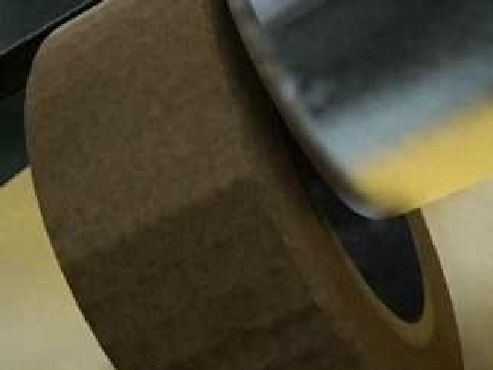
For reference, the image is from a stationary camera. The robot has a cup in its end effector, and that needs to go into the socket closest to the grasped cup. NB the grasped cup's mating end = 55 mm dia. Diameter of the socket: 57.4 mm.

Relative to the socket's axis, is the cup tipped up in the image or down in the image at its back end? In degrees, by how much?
Up, 2 degrees

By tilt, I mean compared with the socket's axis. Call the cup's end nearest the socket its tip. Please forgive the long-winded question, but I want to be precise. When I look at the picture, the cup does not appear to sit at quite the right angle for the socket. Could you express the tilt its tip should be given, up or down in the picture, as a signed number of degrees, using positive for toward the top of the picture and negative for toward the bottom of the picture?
+2°

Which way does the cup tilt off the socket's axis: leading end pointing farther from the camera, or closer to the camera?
Closer

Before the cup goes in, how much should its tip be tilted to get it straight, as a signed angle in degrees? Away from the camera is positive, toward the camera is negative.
+3°

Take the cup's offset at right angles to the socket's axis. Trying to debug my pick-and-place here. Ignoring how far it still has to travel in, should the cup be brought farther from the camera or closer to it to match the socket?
Farther

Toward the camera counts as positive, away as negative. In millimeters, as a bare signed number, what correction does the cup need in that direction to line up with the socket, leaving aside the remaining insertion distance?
-17

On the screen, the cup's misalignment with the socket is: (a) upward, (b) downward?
(a) upward

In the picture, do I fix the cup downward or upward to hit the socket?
Fix it downward in the picture.

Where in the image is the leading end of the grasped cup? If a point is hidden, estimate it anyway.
[299, 90]

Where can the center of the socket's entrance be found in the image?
[359, 183]

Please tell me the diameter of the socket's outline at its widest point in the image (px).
308 px

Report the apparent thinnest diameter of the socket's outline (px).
74 px

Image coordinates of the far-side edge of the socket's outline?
[383, 163]

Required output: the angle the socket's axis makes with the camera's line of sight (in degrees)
76 degrees

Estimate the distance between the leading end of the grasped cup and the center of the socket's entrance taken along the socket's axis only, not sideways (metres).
0.002 m

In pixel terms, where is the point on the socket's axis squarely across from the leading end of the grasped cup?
[368, 179]

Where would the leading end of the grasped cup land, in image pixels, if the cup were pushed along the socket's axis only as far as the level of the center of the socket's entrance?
[289, 95]
